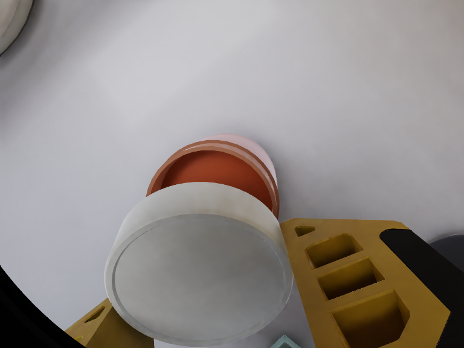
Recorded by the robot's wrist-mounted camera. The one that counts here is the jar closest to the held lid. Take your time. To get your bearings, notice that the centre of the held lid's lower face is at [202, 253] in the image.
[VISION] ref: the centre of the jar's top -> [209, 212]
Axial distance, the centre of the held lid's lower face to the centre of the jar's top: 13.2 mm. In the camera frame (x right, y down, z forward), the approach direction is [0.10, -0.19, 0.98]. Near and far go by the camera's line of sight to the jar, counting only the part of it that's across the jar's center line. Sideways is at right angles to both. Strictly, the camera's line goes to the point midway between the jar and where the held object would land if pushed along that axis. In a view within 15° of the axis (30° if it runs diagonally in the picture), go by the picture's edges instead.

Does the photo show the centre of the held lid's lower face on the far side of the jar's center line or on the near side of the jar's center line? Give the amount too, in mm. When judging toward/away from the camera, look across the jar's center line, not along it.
8.8 mm to the far side
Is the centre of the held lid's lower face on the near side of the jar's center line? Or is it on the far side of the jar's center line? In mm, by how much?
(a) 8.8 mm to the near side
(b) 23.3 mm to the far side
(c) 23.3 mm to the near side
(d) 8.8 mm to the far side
d
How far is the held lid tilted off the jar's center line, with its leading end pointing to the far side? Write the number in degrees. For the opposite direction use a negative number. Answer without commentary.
-12
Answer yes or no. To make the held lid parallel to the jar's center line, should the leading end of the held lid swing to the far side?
Yes
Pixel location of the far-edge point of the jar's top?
[182, 267]
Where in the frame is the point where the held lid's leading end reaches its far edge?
[170, 305]
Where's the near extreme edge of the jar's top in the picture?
[239, 153]
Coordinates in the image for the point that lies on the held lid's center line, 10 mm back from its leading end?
[200, 276]
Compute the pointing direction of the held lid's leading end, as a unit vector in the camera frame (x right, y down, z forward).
[-0.04, -0.47, 0.88]
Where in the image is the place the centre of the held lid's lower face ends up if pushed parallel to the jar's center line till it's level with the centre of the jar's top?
[209, 238]
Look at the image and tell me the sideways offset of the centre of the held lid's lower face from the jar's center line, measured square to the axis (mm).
9.7
